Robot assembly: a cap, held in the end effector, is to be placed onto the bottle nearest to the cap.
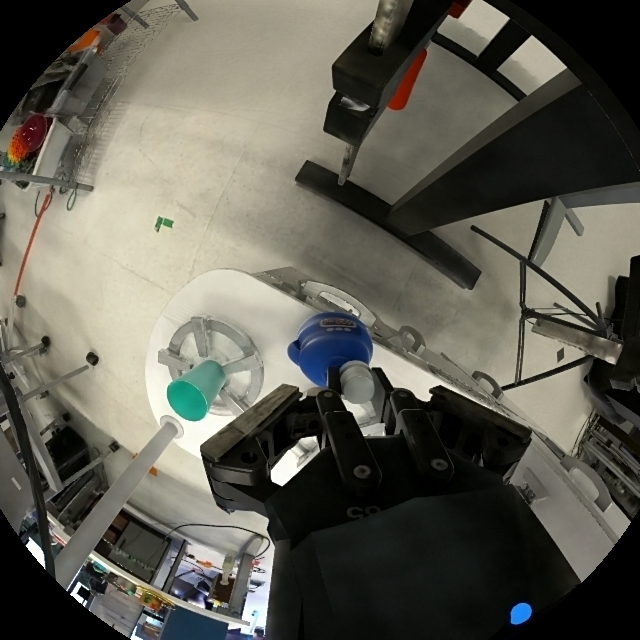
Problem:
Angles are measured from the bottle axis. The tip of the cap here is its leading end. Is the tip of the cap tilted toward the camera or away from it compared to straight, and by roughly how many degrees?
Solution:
Away from the camera, 8.4°
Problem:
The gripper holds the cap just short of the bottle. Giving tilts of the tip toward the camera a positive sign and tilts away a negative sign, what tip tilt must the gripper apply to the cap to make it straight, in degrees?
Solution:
+8.4°
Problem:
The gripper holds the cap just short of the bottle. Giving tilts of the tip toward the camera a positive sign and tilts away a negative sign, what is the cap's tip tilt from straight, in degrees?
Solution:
-8.4°
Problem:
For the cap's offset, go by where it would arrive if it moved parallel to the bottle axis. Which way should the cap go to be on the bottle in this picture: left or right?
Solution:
left
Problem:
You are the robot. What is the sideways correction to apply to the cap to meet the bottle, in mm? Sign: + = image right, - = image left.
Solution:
-10.7 mm
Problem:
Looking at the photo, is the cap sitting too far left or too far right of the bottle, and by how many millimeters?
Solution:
Too far right, 10.7 mm
